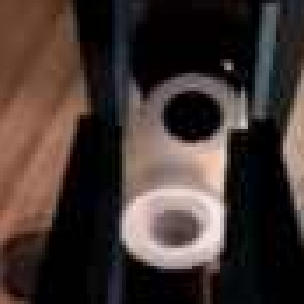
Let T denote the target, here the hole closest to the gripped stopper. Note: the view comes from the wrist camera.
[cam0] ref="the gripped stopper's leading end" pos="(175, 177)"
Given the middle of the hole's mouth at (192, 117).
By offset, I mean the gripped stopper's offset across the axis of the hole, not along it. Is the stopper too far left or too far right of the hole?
left
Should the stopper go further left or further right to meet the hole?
right
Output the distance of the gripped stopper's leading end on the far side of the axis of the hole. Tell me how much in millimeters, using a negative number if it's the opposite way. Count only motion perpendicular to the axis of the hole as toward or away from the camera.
-2.5
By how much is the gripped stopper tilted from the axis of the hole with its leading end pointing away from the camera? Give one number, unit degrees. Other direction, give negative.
-4
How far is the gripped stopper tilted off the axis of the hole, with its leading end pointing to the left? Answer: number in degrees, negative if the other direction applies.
-1
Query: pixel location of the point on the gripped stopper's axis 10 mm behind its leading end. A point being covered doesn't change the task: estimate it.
(174, 218)
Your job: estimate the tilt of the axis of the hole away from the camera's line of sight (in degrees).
32
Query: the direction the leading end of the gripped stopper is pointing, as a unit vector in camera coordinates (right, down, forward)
[-0.03, -0.53, 0.85]
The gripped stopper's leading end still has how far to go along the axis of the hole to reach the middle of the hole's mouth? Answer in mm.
22.3 mm
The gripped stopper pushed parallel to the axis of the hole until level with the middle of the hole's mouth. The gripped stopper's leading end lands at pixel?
(176, 105)
